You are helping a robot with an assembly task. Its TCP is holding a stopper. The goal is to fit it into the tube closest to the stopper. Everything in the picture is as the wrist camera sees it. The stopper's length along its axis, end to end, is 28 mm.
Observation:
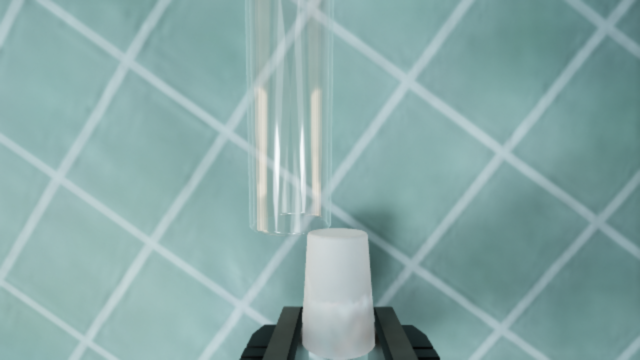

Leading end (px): (337, 231)
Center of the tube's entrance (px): (290, 224)
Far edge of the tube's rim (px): (293, 215)
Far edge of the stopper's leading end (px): (335, 227)
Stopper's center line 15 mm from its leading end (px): (337, 288)
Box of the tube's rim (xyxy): [253, 215, 327, 235]
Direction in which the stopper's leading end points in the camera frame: [-0.01, -1.00, 0.02]
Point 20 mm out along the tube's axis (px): (291, 300)
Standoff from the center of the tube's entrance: 0.33 cm
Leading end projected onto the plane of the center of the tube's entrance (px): (337, 219)
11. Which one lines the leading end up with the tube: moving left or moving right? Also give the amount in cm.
1.19 cm left
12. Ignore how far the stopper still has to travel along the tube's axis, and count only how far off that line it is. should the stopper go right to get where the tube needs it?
no
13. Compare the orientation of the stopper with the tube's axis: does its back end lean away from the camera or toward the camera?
Toward
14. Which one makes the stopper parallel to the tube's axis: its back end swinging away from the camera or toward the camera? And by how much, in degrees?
8° away
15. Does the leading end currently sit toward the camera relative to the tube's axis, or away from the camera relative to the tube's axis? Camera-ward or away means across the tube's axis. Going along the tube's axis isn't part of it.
Away
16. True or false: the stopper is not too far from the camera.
False
